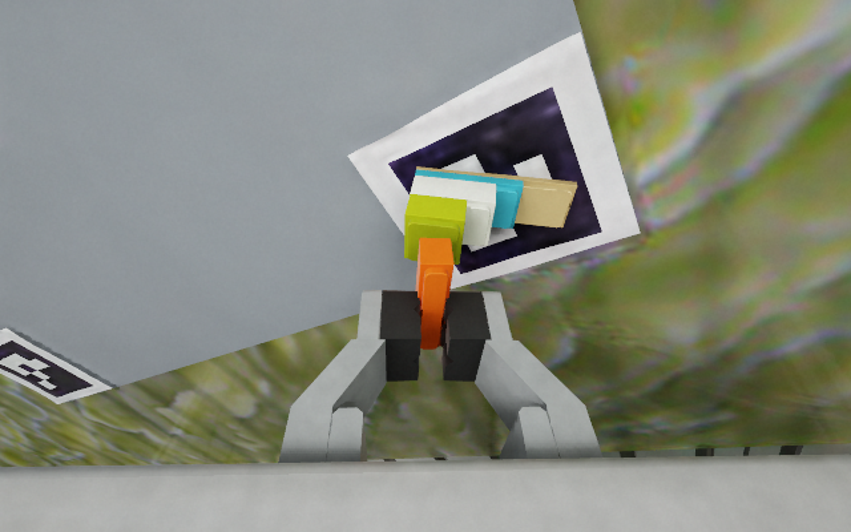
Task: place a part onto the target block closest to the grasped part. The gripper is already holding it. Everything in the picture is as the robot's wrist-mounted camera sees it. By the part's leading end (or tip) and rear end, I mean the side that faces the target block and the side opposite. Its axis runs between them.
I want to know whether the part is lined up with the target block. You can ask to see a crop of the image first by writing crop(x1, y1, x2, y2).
crop(350, 210, 510, 370)
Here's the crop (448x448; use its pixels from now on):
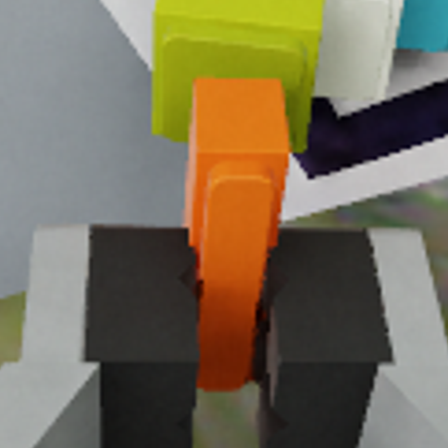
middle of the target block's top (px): (229, 98)
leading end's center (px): (224, 204)
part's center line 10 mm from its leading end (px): (229, 282)
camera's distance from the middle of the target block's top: 10.9 cm
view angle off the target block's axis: 41 deg
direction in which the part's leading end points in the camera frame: [-0.04, -0.68, 0.73]
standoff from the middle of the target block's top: 5.4 mm
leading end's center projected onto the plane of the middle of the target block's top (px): (230, 166)
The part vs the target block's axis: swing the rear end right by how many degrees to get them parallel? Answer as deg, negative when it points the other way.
-9
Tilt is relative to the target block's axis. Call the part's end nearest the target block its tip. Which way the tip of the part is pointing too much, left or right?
It points too much to the left.
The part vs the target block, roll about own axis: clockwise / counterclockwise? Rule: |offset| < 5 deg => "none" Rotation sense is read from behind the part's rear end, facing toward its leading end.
none
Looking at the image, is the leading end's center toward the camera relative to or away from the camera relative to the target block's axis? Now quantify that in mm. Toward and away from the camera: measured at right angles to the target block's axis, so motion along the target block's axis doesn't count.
away, 8.9 mm
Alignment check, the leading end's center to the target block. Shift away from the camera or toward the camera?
toward
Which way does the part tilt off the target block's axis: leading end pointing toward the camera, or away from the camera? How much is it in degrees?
away, 2 deg
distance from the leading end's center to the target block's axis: 9.0 mm
